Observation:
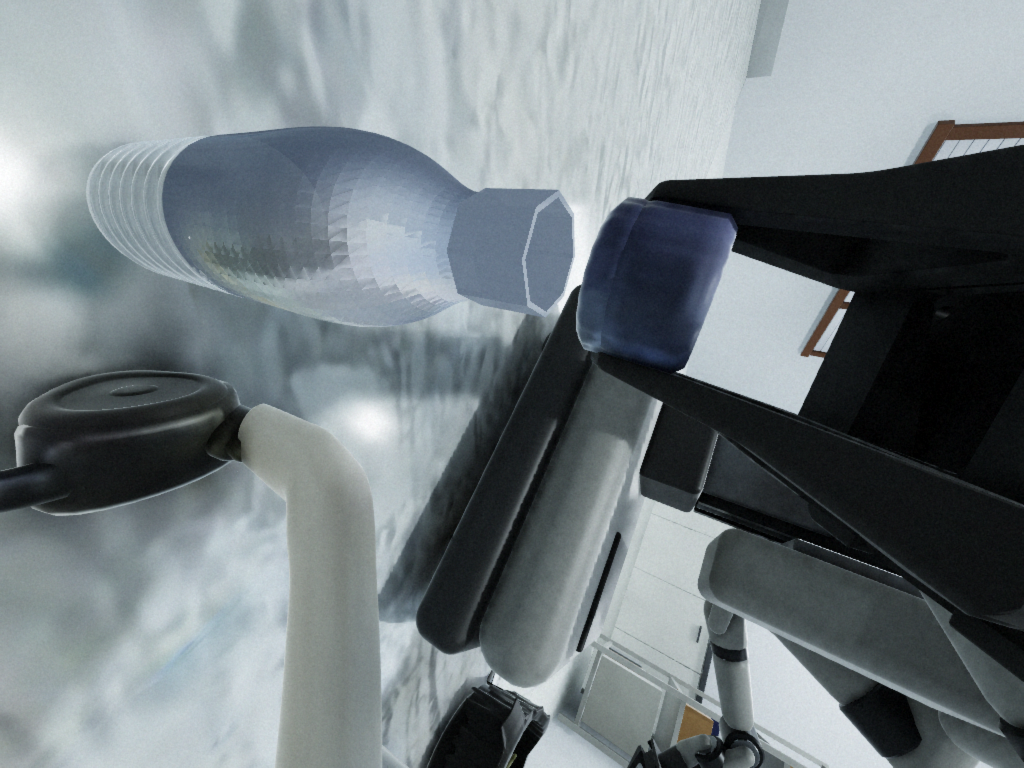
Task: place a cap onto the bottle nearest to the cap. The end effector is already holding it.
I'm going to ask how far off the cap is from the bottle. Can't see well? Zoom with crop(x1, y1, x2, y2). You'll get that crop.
crop(490, 40, 810, 360)
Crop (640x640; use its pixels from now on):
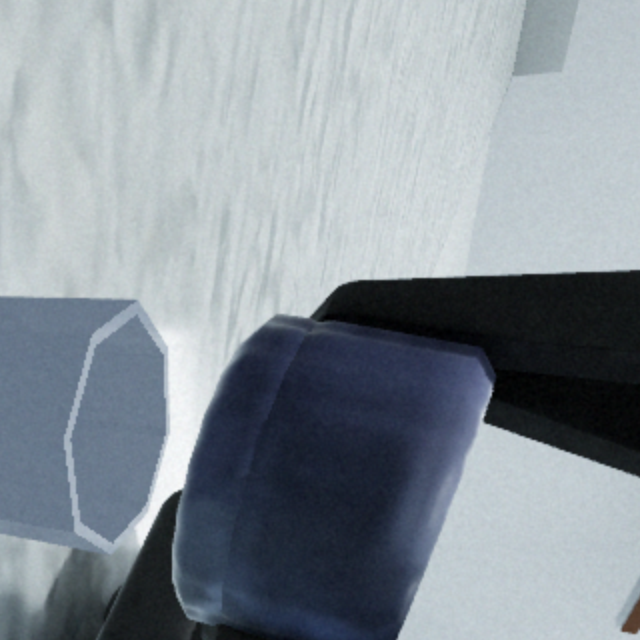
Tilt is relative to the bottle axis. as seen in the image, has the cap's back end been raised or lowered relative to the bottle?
it's been lowered.
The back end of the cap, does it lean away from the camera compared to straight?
Yes
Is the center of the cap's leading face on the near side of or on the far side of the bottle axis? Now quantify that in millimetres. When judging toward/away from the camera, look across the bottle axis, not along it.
Far side, 2 mm
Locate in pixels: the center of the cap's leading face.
(221, 473)
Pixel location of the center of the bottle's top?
(123, 435)
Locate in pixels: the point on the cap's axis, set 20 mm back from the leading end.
(399, 515)
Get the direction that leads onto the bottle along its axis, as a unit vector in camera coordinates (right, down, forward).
[-0.85, -0.26, 0.45]
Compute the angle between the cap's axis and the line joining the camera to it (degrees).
77.0 deg
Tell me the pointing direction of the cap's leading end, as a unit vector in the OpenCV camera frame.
[-0.88, -0.33, 0.35]
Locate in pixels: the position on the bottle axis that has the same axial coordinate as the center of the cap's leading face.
(222, 446)
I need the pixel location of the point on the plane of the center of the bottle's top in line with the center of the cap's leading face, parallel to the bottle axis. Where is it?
(125, 461)
